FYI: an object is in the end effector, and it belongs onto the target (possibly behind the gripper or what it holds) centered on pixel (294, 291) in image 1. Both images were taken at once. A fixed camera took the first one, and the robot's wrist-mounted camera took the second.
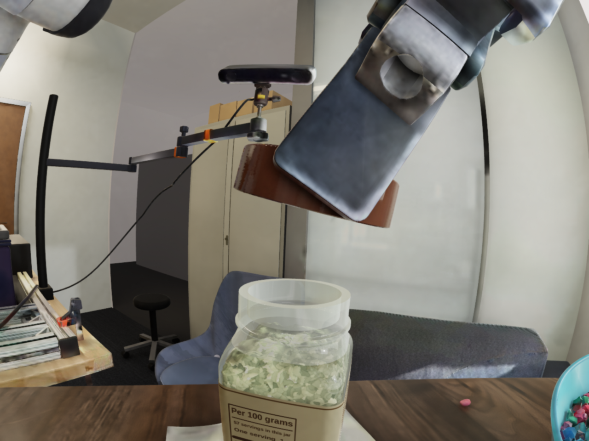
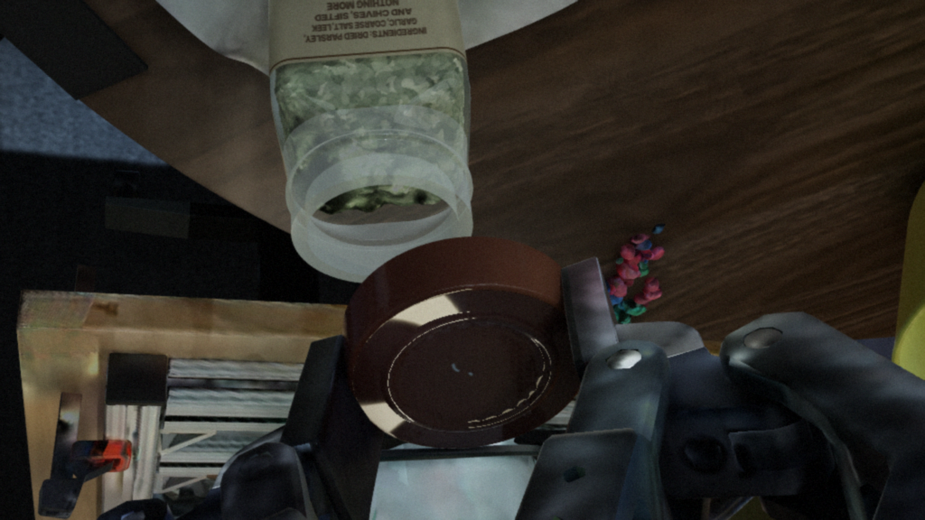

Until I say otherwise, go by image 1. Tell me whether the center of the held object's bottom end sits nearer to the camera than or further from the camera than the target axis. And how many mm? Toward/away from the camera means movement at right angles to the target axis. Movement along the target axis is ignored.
nearer, 15 mm

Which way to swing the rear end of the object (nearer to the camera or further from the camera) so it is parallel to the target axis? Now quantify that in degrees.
further, 4 deg

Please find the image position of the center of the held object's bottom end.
(311, 207)

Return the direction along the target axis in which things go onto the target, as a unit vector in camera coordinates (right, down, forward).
[-0.04, 1.00, 0.03]

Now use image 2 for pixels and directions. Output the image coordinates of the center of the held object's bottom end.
(462, 324)

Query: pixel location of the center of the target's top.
(383, 232)

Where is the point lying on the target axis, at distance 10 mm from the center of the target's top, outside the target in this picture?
(386, 272)

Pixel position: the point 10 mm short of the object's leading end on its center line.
(469, 364)

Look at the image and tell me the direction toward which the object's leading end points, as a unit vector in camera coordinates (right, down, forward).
[-0.13, -0.68, 0.73]

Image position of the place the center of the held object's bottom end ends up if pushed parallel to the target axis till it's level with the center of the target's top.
(446, 206)

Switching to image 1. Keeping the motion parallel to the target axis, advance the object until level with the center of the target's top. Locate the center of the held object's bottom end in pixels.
(307, 304)

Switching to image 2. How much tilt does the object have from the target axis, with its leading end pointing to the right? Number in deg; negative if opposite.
-1

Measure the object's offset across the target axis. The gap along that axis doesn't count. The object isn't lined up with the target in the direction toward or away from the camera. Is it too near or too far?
Too near
